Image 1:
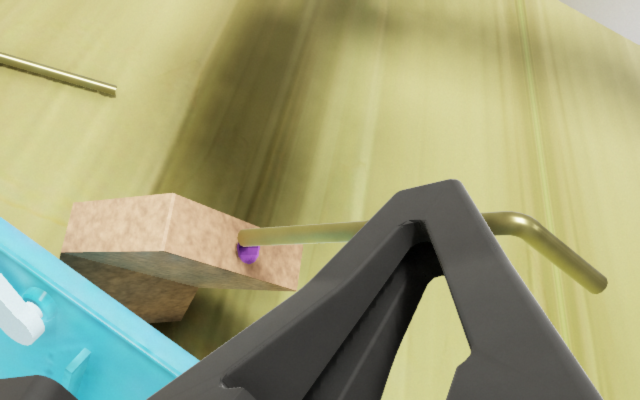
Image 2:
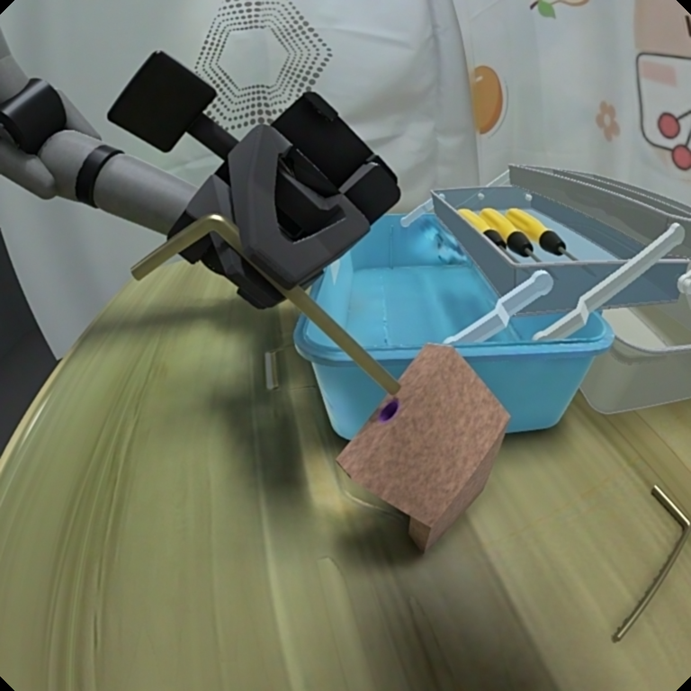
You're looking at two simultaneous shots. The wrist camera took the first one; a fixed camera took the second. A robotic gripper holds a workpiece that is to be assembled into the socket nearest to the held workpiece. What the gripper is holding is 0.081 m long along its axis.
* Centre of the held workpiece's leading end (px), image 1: [243, 237]
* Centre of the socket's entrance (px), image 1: [248, 248]
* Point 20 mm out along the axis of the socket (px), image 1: [308, 247]
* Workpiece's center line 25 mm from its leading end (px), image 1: [322, 233]
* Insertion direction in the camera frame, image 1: [-0.80, 0.06, 0.59]
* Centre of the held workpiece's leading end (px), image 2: [395, 389]
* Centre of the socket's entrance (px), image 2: [389, 411]
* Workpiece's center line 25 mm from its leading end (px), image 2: [337, 336]
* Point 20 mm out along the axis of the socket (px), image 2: [343, 372]
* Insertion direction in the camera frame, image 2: [0.70, 0.64, 0.32]
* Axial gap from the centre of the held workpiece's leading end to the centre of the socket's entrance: 3.6 mm
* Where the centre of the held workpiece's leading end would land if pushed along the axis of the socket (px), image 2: [402, 396]
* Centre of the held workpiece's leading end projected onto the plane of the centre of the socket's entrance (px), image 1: [233, 238]
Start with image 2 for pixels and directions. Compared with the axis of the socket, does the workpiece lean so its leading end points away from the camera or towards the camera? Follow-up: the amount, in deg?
1° away
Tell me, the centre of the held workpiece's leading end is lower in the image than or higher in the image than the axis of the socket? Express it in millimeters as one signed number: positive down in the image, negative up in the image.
-6.3
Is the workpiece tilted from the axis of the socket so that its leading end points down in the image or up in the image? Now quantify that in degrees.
0°
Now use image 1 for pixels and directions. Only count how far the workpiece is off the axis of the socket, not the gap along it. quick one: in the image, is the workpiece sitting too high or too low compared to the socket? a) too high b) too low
a
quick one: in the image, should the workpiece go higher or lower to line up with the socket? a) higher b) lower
b
